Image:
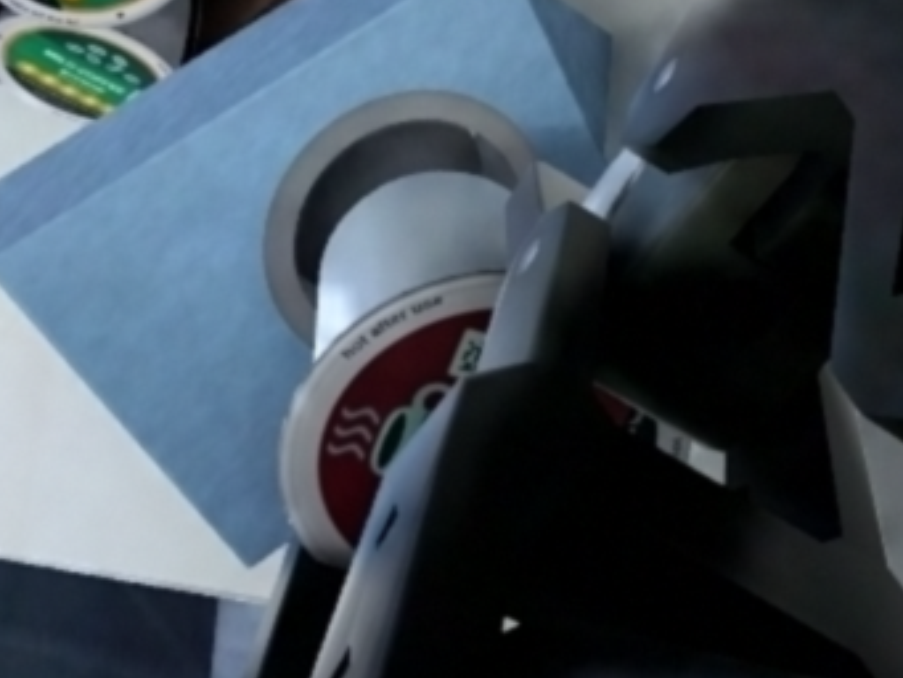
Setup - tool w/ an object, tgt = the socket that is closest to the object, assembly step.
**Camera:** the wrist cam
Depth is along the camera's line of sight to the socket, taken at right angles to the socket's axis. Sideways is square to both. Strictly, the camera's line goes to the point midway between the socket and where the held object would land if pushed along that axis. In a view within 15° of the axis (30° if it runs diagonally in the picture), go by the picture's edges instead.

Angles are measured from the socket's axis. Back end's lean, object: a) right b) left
b
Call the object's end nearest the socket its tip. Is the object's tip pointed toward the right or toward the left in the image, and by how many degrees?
Toward the right, 11.4°
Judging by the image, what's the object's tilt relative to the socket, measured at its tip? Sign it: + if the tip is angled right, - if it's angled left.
11.4°
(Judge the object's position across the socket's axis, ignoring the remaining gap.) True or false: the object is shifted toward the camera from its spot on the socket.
False
